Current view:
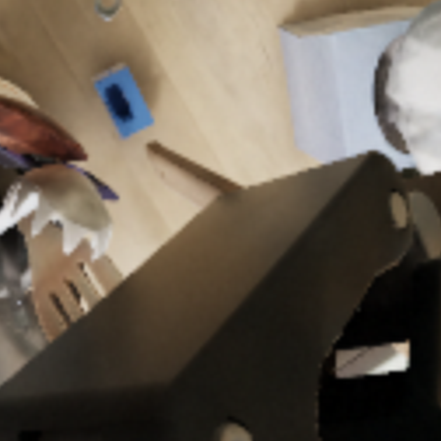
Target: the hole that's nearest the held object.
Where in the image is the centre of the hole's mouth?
(119, 103)

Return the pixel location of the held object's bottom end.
(158, 162)

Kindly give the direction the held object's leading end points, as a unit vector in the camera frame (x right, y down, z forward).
[-0.32, -0.12, 0.94]

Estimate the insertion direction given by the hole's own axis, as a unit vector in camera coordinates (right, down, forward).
[-0.22, -0.20, 0.95]

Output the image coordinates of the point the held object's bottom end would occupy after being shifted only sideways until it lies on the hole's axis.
(160, 165)

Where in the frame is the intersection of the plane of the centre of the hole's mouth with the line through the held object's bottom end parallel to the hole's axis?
(118, 101)

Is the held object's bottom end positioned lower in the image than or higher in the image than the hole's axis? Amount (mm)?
Can't tell exactly from this view: probably between 6 mm higher and 6 mm lower. A closer look or another angle would help.

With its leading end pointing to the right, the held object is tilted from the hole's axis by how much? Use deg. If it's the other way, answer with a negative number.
-6

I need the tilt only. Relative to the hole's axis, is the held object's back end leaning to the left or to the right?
Right
